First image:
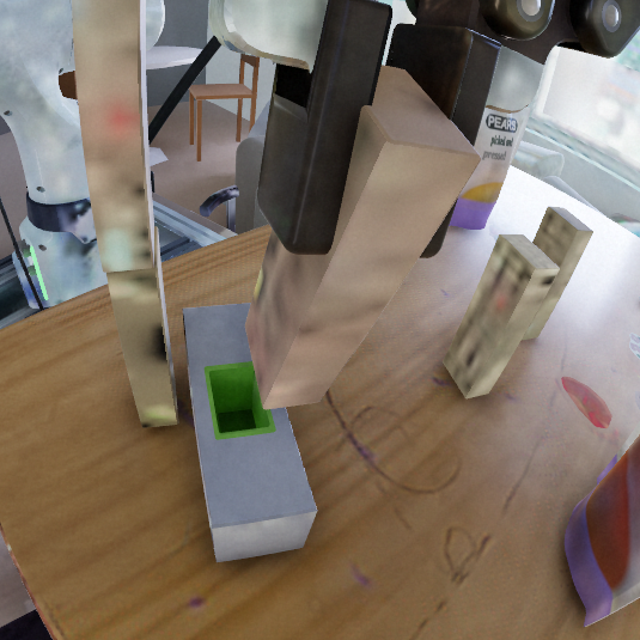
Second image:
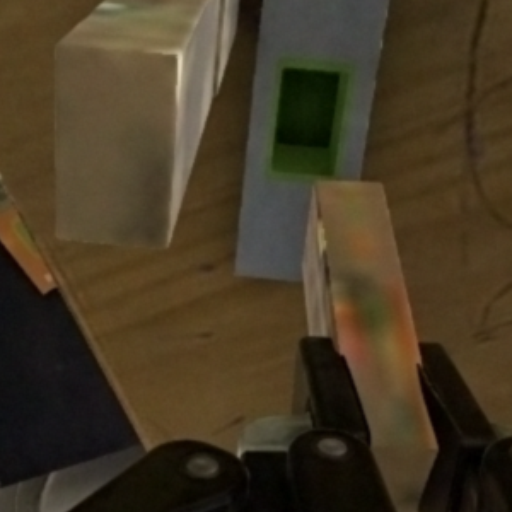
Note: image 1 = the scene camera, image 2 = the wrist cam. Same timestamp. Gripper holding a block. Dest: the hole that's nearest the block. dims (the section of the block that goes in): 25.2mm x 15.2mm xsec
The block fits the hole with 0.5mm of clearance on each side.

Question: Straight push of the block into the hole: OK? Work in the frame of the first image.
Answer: Not yet. Tilt the block's back end 8° left and 14° away from the camera, pivoting on its leading end. Shift the block 11.7 mm left and 12.0 mm away from the camera. Then guide it straight in.
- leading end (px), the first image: (280, 363)
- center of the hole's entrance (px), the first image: (237, 397)
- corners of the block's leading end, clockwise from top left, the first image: (243, 325), (296, 321), (319, 403), (262, 410)
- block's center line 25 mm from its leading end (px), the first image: (305, 308)
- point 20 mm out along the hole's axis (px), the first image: (239, 355)
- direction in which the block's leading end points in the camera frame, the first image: [-0.22, 0.54, 0.81]
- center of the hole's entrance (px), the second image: (308, 123)
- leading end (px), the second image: (340, 225)
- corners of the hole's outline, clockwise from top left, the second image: (282, 67), (349, 73), (333, 176), (270, 170)
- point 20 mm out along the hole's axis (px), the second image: (311, 146)
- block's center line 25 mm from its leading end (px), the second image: (350, 298)
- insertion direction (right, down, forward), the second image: [0.09, -0.48, 0.87]
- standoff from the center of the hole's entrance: 30.7 mm
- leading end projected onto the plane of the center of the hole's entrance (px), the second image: (333, 181)
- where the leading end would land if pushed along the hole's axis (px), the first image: (272, 429)
